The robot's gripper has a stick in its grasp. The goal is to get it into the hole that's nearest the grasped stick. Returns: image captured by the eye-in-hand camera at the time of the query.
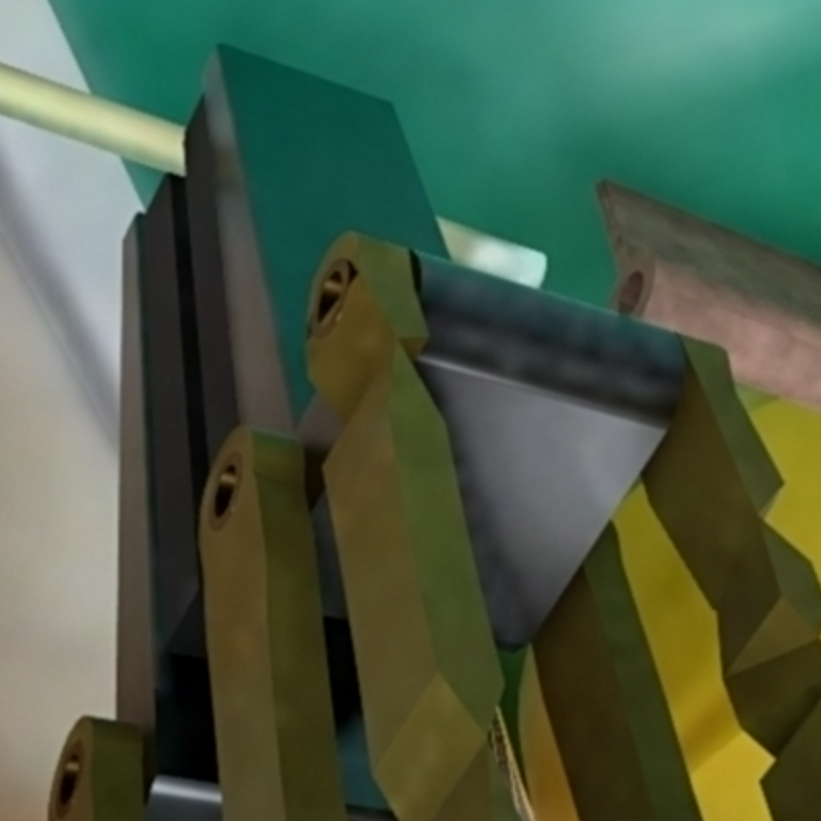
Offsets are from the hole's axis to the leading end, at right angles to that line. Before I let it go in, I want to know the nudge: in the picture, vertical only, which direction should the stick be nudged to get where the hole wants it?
Up

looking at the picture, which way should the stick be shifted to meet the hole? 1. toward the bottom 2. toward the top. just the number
2

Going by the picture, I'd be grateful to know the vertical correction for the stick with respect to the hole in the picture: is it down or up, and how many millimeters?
Up, 1.9 mm

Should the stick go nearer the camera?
No
